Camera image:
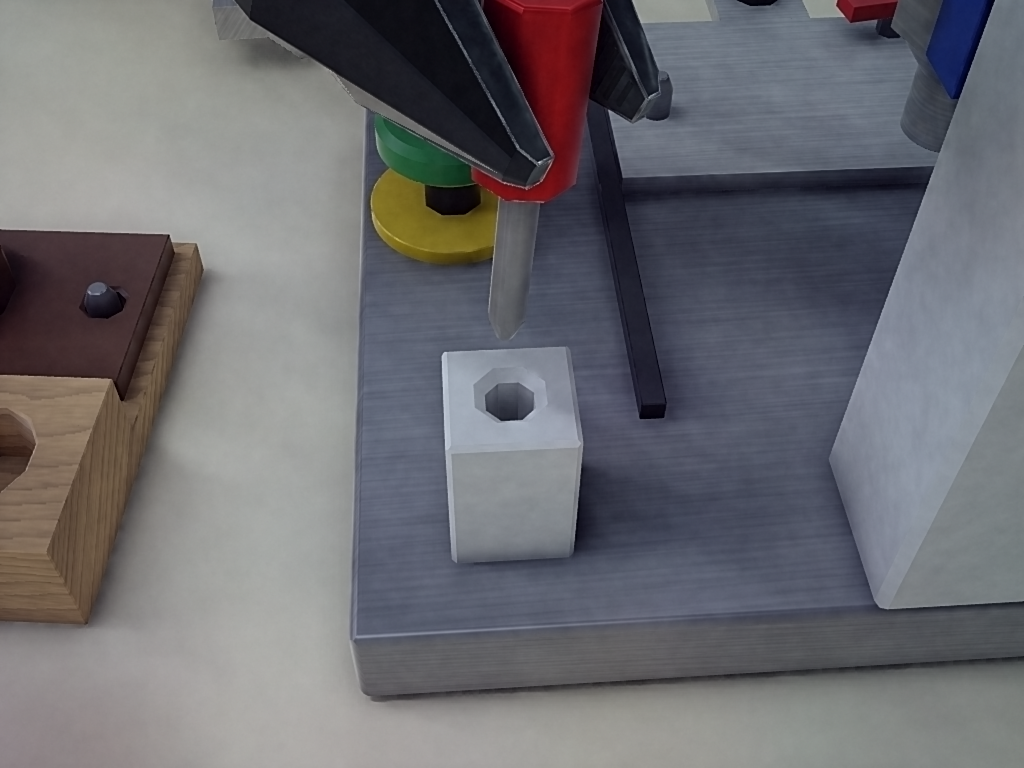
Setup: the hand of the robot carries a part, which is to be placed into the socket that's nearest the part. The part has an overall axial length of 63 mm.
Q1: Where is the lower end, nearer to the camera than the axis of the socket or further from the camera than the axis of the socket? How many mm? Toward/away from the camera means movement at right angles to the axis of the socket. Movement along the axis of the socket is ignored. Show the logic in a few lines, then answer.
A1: Lower end at (504, 336), socket at (510, 394)
Gap along the axis ≈ 16.1 mm
Pushed straight in, it lands at (504, 398)
Its miss has a component of 4.4 px nearer to the camera
Scale that way ≈ 4.24 px/mm
Offset = 4.4 / 4.24 = 1.0 mm
Answer: 1.0 mm nearer

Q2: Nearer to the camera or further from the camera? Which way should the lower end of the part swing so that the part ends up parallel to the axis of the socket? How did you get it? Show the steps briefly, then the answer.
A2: If it were straight, the part would be seen about 44° from end-on
It's seen about 46° from end-on
Its upper end leans 46 - 44 = 2° further from the camera, so its lower end points nearer to the camera
Answer: further

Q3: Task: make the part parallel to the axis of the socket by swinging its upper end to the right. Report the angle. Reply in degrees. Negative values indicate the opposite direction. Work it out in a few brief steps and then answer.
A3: Lower end at (504, 336)
50 mm back along its center line: (533, 71)
If it were straight, that would be at (505, 78)
The difference has a component of 28.0 px to the right
At about 7.42 px/mm, that's 28.0 / 7.42 = 3.8 mm
Its upper end leans asin(3.8 / 50) = 4° that way, so its lower end points to the left
Answer: -4

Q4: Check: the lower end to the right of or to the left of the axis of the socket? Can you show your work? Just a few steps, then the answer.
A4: Lower end at (504, 336), socket at (510, 394)
Gap along the axis ≈ 16.1 mm
Pushed straight in, it lands at (504, 398)
Its miss has a component of 6.2 px to the left
Scale that way ≈ 5.59 px/mm
Offset = 6.2 / 5.59 = 1.1 mm
Answer: left

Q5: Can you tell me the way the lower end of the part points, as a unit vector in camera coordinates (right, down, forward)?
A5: [-0.08, 0.69, 0.72]

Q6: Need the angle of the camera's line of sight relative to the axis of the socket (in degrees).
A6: 41
